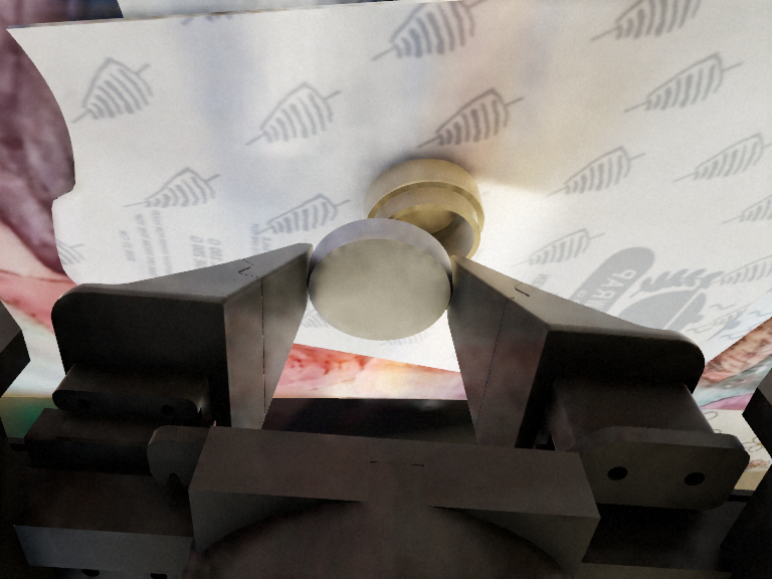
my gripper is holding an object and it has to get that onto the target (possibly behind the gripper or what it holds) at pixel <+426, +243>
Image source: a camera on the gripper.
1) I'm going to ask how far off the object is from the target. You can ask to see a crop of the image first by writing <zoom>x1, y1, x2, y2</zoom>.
<zoom>160, 110, 520, 470</zoom>
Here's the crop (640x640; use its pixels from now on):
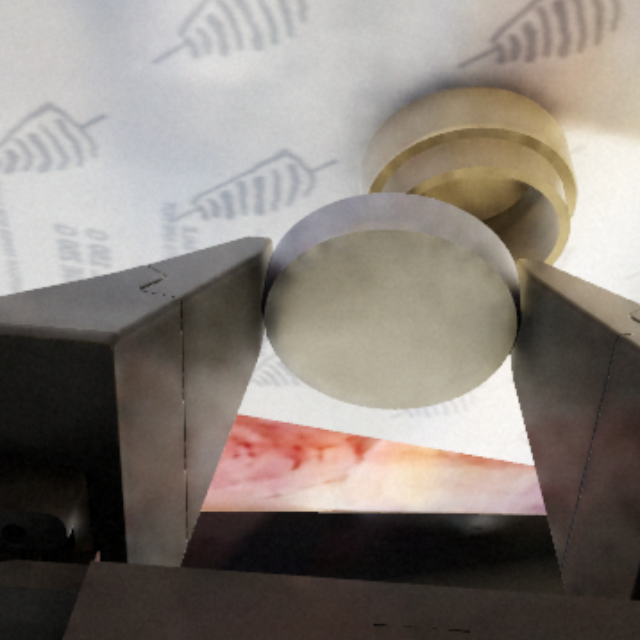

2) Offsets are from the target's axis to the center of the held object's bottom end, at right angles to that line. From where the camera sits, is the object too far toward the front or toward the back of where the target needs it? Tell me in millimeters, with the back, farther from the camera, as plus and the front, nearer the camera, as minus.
-10.5 mm

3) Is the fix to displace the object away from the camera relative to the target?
Yes

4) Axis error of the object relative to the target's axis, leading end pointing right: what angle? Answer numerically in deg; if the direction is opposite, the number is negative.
+4.8

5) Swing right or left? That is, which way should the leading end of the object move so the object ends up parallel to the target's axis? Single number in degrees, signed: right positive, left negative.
-4.8

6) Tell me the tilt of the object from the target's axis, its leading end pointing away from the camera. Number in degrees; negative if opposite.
+7.0

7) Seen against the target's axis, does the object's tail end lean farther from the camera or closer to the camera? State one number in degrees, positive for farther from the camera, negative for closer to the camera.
-7.0
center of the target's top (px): x=474, y=238
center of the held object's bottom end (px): x=392, y=290
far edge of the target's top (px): x=479, y=299
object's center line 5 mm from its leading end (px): x=391, y=312
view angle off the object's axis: 42.6°
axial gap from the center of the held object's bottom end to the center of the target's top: 18.9 mm
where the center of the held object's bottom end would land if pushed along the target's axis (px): x=385, y=206
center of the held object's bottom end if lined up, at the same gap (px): x=488, y=321
